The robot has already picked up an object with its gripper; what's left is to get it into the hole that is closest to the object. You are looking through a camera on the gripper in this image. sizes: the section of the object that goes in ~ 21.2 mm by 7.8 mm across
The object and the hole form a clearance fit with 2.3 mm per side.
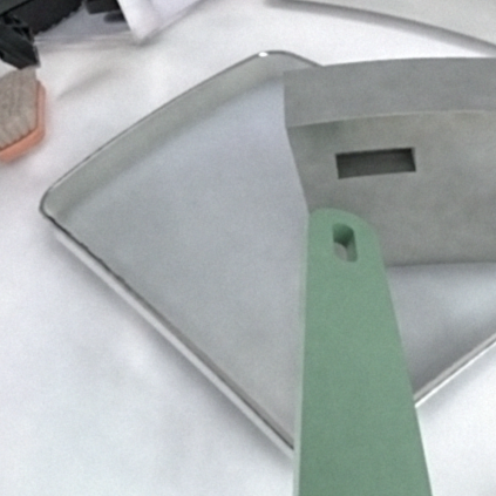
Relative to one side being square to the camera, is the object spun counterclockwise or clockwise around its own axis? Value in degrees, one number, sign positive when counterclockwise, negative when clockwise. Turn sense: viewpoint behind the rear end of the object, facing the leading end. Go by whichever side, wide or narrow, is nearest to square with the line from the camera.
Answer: -22.5

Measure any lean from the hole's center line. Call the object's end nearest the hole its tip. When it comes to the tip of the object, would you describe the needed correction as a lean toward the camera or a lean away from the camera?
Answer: Toward

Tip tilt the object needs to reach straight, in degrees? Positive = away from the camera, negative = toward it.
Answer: -12.9°

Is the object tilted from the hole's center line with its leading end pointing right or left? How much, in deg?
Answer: Left, 0.9°

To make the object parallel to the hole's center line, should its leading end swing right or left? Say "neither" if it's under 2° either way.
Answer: neither

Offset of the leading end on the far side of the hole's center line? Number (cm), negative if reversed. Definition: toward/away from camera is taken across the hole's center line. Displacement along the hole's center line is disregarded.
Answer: 0.43

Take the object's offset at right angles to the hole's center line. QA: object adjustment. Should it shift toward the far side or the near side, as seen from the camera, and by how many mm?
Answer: Near side, 4.3 mm

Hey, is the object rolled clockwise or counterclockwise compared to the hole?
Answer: Clockwise

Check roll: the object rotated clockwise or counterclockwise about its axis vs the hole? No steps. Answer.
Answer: Clockwise
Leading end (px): (337, 219)
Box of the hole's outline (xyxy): [333, 146, 416, 179]
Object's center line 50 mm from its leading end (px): (347, 323)
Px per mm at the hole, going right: 3.2
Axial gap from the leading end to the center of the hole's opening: 2.19 cm
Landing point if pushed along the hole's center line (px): (332, 175)
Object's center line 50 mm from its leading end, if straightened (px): (348, 349)
